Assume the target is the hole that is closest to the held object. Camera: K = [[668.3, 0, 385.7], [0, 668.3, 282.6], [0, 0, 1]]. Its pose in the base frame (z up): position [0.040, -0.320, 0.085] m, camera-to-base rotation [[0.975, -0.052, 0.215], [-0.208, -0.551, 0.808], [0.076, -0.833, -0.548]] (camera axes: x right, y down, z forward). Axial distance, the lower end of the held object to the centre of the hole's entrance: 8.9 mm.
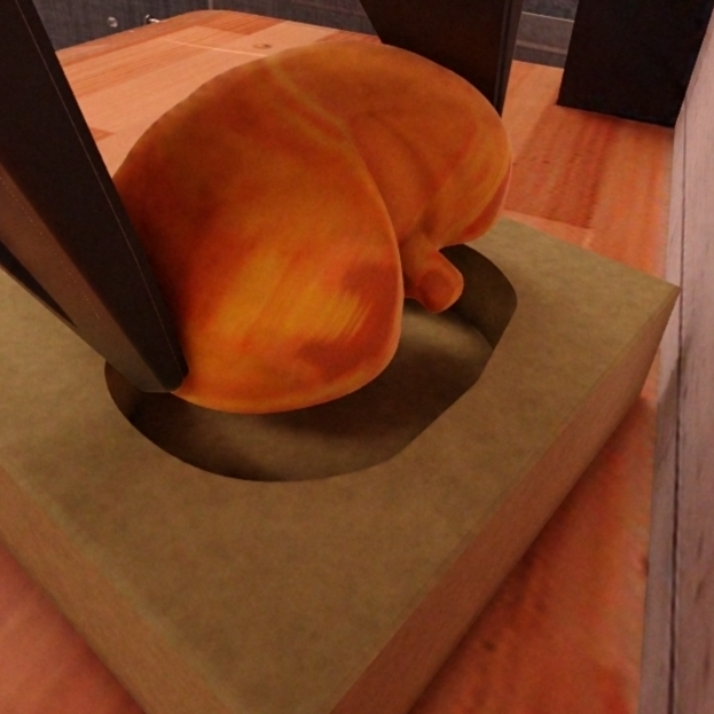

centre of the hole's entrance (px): (329,312)
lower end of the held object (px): (318,238)
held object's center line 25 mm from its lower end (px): (300,89)
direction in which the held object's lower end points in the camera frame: [0.02, 0.69, 0.72]
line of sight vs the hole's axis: 54°
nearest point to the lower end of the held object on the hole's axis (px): (331,261)
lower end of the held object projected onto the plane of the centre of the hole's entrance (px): (317,288)
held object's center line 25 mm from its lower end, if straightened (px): (322,71)

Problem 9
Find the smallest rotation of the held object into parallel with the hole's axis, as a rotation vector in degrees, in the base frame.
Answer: [-12, 8, 0]

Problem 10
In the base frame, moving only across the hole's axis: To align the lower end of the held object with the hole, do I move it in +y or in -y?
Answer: -y

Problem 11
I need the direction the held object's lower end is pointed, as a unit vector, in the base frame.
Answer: [0.14, 0.20, -0.97]

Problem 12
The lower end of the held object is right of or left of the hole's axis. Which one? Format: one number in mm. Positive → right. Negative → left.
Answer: -1.9

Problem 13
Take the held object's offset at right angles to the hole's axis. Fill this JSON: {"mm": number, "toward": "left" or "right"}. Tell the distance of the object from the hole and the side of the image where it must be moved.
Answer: {"mm": 1.9, "toward": "right"}

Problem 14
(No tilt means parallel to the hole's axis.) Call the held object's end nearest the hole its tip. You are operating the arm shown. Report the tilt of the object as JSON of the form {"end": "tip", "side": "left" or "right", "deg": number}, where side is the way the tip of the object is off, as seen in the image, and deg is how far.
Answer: {"end": "tip", "side": "right", "deg": 6}

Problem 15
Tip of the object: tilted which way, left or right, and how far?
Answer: 6° to the right

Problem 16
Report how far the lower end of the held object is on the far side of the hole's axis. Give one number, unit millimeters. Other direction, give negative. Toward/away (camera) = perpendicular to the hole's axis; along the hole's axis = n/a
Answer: 6.5

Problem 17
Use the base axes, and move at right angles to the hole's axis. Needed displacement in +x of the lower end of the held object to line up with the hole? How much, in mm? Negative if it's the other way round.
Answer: 1.0

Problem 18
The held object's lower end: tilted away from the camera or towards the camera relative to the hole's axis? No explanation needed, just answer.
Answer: away
